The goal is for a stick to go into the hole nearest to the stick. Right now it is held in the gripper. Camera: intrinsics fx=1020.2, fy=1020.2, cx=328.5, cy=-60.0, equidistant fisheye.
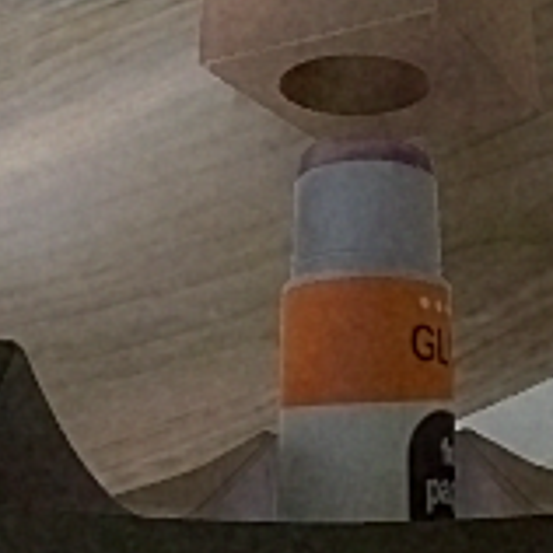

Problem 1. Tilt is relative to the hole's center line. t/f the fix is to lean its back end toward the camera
false
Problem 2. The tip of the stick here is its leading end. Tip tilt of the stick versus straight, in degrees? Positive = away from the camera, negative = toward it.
+2.6°
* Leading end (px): (364, 155)
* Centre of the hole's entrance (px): (354, 87)
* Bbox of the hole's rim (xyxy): [278, 54, 431, 115]
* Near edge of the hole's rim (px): (354, 54)
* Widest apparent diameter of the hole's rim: 153 px
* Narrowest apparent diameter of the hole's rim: 61 px
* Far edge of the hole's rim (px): (355, 115)
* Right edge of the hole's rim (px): (431, 86)
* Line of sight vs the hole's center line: 66.5°
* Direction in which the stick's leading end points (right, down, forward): [0.01, -0.83, 0.57]
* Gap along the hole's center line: 13.0 mm
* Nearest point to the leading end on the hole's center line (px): (354, 155)
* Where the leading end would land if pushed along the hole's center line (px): (364, 87)
